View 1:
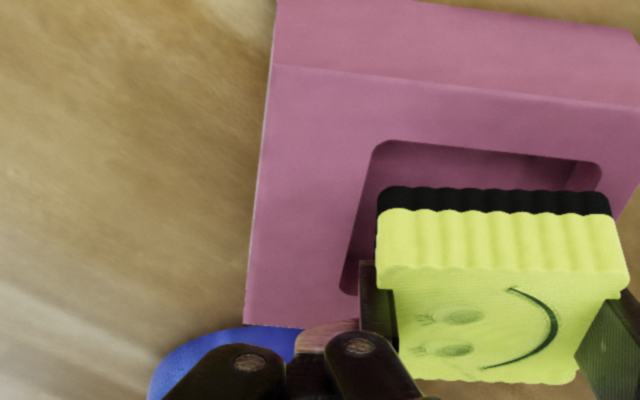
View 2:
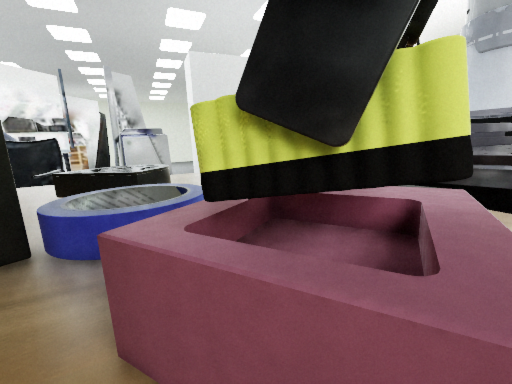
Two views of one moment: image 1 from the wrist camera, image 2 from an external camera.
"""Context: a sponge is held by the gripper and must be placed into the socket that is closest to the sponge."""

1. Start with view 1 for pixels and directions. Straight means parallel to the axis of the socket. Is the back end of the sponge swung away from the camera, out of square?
Yes
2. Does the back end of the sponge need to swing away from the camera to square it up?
No
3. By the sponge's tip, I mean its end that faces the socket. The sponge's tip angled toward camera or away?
toward
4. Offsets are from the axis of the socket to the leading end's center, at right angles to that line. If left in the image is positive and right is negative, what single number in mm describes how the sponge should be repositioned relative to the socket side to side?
+2.8 mm
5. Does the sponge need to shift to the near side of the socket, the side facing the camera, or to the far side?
far
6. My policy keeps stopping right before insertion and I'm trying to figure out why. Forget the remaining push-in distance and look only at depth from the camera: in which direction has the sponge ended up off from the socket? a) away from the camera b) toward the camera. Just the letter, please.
b
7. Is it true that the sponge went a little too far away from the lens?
No
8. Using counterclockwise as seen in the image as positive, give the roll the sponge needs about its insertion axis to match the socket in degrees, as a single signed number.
-9
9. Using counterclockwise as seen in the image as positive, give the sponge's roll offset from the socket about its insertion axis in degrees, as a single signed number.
9
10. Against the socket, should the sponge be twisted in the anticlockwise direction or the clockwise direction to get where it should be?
clockwise
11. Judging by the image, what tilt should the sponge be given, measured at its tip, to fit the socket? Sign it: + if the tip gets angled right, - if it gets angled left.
-5°
